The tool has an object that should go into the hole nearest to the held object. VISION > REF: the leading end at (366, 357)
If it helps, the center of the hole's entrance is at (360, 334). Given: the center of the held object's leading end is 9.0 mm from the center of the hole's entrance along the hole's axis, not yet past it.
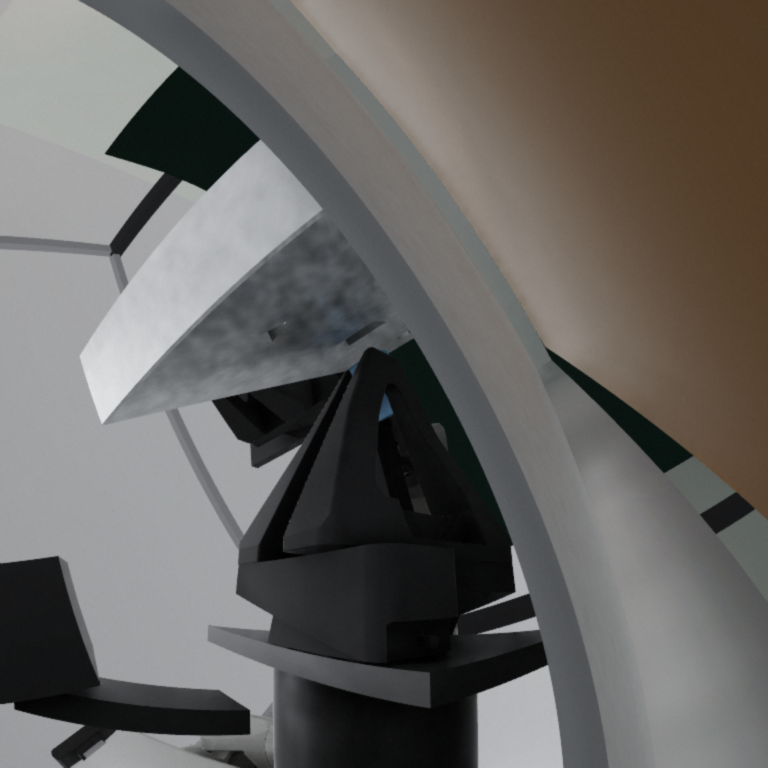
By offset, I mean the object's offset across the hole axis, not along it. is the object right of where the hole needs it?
no

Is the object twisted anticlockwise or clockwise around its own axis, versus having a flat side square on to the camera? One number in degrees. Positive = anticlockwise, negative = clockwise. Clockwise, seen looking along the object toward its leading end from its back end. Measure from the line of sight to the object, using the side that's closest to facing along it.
+30

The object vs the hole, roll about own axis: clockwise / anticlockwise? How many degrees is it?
Anticlockwise, 8°
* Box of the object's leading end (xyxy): [346, 347, 385, 368]
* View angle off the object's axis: 81°
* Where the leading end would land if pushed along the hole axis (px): (355, 337)
